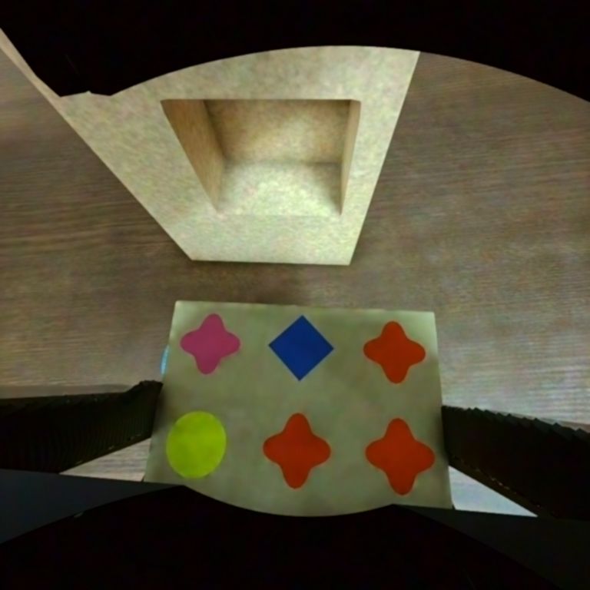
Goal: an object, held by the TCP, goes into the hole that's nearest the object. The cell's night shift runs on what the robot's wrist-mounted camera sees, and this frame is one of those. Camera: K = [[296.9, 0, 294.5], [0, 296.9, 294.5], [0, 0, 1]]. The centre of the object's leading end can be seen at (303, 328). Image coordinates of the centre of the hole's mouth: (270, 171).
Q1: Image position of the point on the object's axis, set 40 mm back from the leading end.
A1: (295, 479)
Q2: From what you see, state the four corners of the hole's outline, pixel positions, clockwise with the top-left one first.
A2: (156, 98), (364, 99), (341, 216), (216, 213)
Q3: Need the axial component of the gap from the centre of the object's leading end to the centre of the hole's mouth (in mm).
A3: 56.9 mm
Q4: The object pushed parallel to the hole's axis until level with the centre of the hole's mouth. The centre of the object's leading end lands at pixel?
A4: (310, 171)
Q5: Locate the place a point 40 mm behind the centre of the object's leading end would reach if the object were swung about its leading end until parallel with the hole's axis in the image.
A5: (296, 479)
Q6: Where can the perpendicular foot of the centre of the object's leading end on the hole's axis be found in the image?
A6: (256, 326)
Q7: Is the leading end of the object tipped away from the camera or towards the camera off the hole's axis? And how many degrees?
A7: 0°
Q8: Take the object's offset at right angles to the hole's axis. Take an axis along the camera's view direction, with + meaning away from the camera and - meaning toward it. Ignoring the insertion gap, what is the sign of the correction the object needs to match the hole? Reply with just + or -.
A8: +
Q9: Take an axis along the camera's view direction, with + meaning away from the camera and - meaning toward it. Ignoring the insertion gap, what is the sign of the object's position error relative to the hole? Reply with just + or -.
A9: -
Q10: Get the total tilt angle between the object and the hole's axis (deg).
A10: 0°
